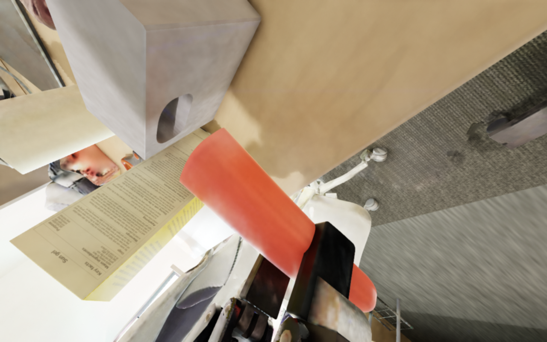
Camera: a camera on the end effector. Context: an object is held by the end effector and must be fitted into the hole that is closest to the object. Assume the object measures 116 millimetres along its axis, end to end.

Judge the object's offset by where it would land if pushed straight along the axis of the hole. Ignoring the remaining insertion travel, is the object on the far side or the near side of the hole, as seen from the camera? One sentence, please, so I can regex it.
It is on the near side.
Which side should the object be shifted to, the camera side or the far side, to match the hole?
The far side, 27 mm.
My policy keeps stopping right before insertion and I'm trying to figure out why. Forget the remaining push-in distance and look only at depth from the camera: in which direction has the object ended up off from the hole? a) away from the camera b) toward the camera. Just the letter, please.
b
